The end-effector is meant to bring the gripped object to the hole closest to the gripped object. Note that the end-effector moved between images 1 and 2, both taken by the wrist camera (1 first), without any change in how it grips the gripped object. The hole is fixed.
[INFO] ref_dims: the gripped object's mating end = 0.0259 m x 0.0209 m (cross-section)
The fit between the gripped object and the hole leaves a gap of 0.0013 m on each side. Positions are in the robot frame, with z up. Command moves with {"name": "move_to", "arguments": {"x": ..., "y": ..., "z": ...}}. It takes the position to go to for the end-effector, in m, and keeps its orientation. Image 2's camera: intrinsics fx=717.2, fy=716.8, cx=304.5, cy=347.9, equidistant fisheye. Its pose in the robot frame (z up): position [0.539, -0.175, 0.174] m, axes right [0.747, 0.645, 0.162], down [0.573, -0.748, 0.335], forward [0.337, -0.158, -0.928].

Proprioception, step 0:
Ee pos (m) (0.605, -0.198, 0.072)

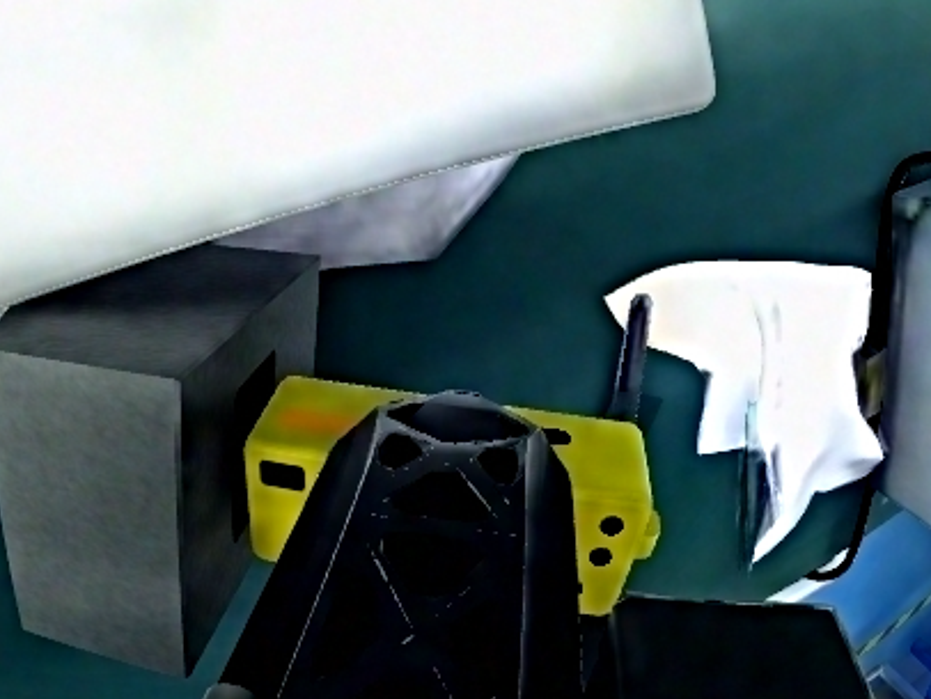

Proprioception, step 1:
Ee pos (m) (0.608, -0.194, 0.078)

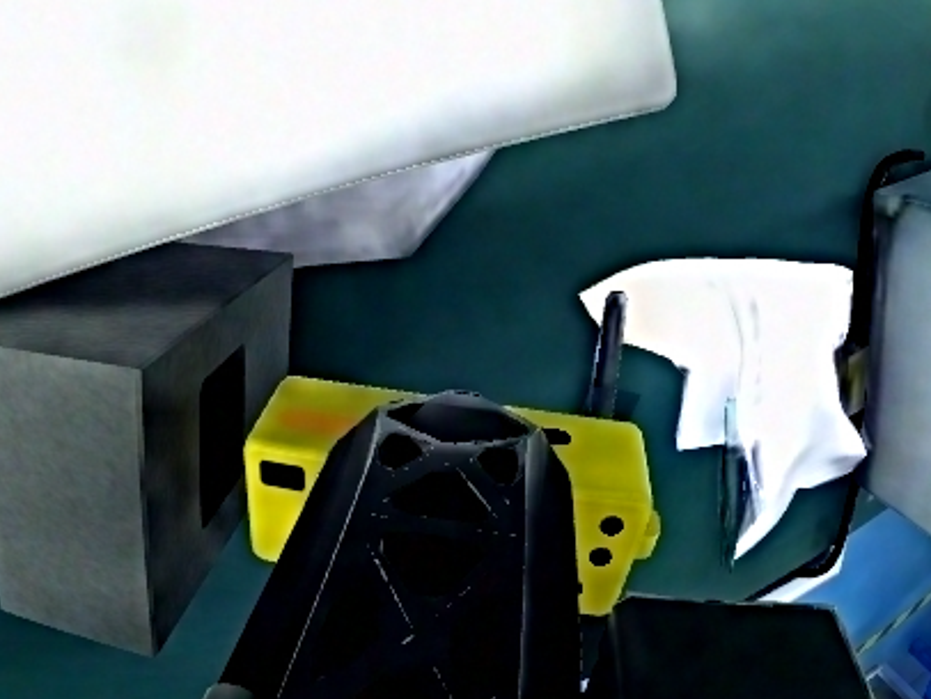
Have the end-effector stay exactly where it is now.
{"name": "move_to", "arguments": {"x": 0.608, "y": -0.194, "z": 0.078}}
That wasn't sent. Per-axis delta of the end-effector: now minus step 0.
(0.003, 0.004, 0.006)
